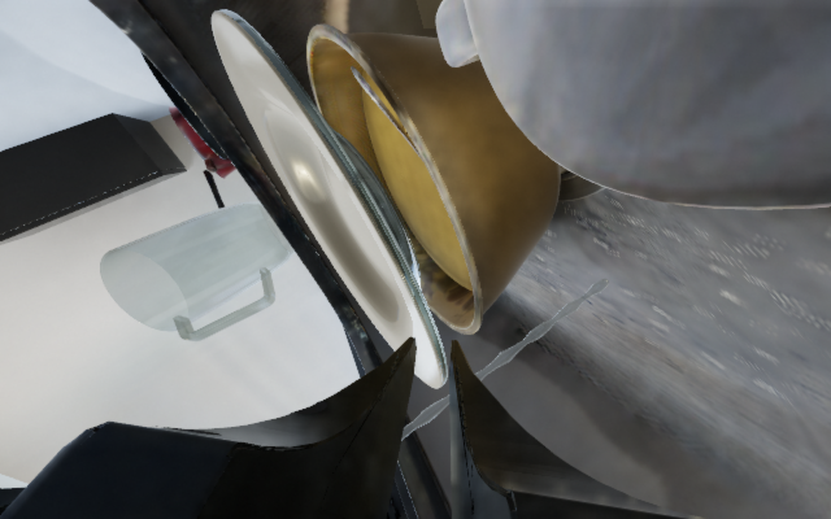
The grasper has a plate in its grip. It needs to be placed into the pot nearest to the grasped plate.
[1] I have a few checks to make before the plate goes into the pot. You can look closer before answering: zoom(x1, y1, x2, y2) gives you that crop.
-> zoom(120, 0, 630, 510)
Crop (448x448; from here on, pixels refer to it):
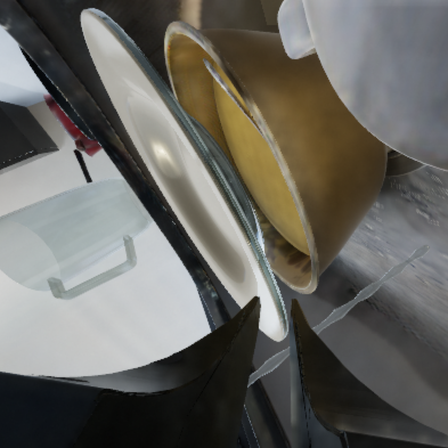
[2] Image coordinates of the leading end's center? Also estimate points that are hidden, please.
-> [218, 192]
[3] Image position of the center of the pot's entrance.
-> [234, 184]
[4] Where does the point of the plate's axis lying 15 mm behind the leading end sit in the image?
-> [201, 201]
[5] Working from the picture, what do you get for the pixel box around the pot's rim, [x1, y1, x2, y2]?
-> [169, 34, 311, 288]
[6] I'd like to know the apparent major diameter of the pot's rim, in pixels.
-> 281
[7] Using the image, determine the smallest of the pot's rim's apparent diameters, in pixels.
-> 65
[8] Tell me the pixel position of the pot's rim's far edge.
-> [219, 192]
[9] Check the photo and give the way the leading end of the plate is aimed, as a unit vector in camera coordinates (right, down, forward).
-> [0.79, -0.52, 0.33]
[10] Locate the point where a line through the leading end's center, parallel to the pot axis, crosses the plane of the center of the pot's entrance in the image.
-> [234, 184]
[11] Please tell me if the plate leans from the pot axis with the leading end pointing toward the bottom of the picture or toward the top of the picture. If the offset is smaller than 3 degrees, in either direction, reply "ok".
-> ok
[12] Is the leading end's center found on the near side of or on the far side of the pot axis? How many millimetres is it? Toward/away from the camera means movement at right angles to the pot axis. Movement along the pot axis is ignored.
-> Can't tell exactly from this view: somewhere between 15.0 mm to the near side and 3.0 mm to the far side. I'd look again from closer, or from another side.
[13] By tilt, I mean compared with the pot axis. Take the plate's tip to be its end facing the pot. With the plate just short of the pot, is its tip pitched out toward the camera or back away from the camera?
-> Back away from the camera
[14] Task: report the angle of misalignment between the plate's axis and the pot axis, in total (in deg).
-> 7
